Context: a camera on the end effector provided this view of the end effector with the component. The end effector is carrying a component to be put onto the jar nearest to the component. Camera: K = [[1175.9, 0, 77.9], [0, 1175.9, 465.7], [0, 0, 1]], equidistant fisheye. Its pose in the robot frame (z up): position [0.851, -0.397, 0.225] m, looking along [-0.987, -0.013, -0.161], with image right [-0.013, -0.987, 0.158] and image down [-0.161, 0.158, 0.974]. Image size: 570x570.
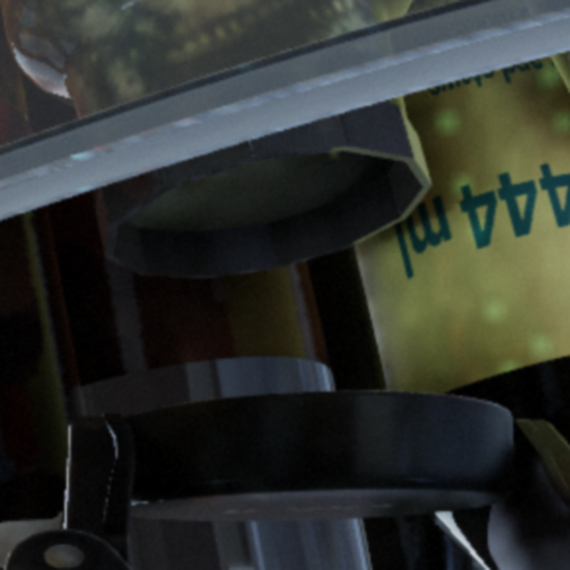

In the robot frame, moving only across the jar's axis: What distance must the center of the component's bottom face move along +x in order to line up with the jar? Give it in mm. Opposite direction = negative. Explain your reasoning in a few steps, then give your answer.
Move right ≈ 0.1 mm, along [0.21, -0.98, 0.00]
Move to the far side ≈ 5.4 mm, along [-0.98, -0.21, 0.00]
x: 0.1 × 0.21 + 5.4 × -0.98 = -5.3 mm
Final answer: -5.3

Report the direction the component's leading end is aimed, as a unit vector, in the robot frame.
[0.05, -0.15, -0.99]

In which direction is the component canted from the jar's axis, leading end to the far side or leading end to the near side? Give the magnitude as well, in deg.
Near side, 1°

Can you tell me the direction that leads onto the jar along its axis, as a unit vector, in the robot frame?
[0.00, 0.00, -1.00]

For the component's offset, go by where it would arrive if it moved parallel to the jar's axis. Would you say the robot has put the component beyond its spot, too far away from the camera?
No

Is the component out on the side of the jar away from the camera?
No

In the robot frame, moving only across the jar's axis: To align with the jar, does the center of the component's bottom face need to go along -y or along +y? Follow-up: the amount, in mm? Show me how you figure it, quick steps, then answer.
Move right ≈ 0.1 mm, along [0.21, -0.98, 0.00]
Move to the far side ≈ 5.4 mm, along [-0.98, -0.21, 0.00]
y: 0.1 × -0.98 + 5.4 × -0.21 = -1.2 mm
Final answer: -y, 1.2 mm

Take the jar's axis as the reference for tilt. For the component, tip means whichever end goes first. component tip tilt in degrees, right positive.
9

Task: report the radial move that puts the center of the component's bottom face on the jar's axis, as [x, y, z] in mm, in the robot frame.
[-5.3, -1.3, 0.0]
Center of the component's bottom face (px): (309, 425)
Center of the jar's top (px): (268, 221)
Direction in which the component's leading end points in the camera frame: [-0.01, -0.99, 0.11]
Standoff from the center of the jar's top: 33.5 mm
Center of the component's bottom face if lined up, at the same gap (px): (311, 430)
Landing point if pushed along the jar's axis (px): (264, 210)
